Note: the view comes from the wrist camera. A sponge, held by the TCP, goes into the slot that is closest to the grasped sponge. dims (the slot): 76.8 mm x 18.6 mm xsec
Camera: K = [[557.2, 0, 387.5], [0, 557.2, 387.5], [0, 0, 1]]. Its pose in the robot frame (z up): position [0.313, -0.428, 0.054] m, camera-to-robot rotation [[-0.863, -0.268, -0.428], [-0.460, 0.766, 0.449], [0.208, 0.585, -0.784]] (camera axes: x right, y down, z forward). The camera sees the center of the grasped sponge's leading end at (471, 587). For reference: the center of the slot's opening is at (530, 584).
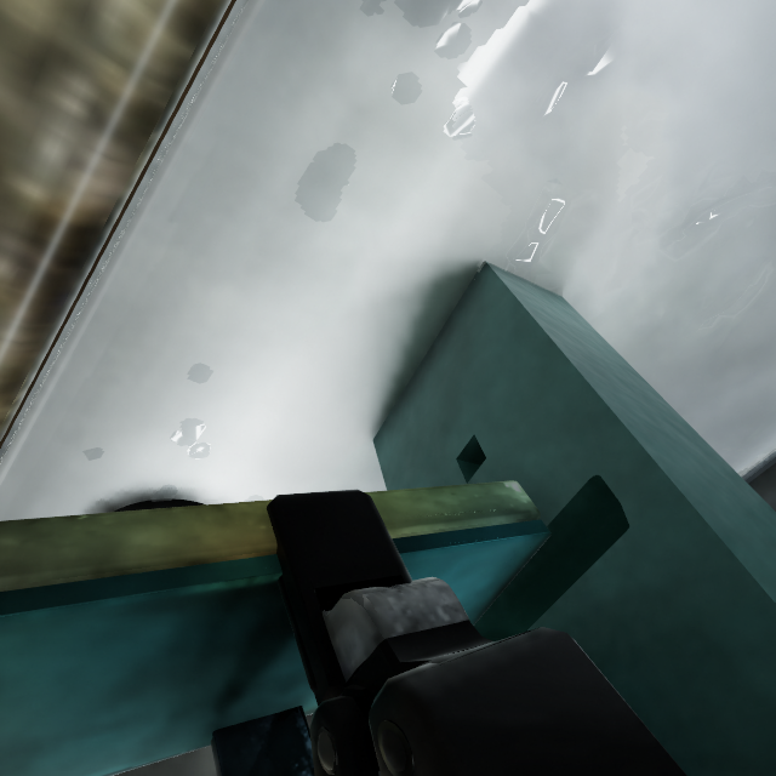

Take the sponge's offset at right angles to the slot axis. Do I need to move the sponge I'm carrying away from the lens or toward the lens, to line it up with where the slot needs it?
I need to move it toward the lens.
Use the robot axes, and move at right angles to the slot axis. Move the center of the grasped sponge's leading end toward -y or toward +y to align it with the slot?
-y
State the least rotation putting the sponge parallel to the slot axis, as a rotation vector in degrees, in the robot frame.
[0, 13, -7]
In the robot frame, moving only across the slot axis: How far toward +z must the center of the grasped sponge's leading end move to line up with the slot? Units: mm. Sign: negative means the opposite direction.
2
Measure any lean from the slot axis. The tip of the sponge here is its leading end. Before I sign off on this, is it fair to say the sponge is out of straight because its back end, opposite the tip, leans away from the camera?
No
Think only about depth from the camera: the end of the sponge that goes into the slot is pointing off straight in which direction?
Away from the camera
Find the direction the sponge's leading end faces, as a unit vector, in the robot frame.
[-0.97, -0.12, -0.23]
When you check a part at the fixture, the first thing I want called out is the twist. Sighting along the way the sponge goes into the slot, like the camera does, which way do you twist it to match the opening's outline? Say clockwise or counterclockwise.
counterclockwise
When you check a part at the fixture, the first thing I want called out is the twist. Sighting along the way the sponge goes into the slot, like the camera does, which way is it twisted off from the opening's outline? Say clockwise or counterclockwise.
clockwise
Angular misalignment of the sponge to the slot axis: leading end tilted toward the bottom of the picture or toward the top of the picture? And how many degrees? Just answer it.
Up, 15°
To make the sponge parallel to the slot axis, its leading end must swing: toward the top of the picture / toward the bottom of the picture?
Down
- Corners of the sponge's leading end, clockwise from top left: (519, 478), (557, 529), (431, 678), (408, 628)
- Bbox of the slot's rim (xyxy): [453, 470, 634, 685]
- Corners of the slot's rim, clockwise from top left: (597, 470), (634, 523), (471, 685), (453, 630)
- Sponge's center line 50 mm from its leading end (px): (311, 620)
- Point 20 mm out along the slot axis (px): (475, 576)
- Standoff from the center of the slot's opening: 16 mm
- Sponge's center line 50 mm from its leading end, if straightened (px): (310, 564)
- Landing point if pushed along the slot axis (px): (514, 593)
